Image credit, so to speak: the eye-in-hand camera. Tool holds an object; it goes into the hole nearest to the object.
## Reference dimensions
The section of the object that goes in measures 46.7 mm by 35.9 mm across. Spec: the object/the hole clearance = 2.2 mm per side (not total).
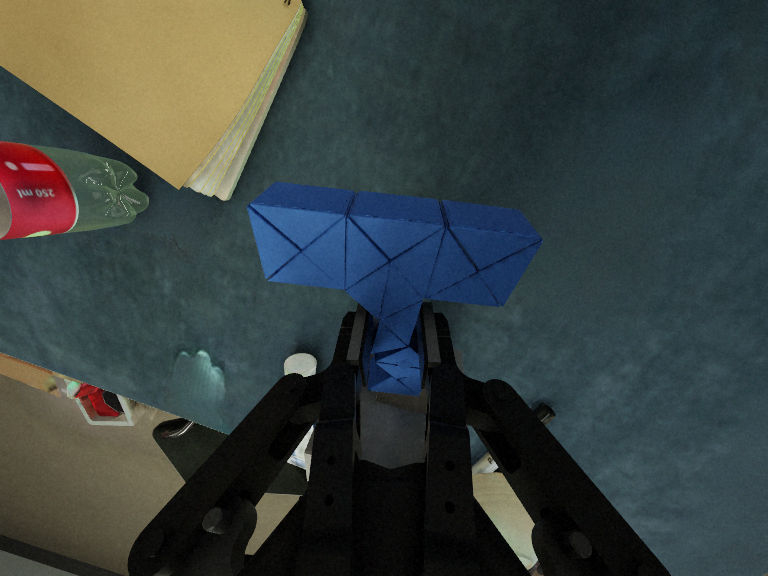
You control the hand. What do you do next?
Tilt the object's rear end 6° away from the camera, pivoting on its leading end. Roll it 8° clockwise, as seen from its rear end. Move the object 12 mm right. Then guide it straight in.

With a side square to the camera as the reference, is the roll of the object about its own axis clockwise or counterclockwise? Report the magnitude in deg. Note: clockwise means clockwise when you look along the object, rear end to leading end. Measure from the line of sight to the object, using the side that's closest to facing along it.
Counterclockwise, 10°
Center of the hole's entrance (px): (410, 375)
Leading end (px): (395, 362)
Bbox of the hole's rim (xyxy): [375, 342, 439, 417]
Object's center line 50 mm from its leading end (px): (406, 314)
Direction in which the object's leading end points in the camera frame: [-0.09, 0.75, 0.66]
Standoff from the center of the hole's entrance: 7 mm
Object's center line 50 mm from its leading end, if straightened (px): (409, 309)
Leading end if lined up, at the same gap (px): (412, 369)
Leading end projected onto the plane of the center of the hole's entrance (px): (394, 368)
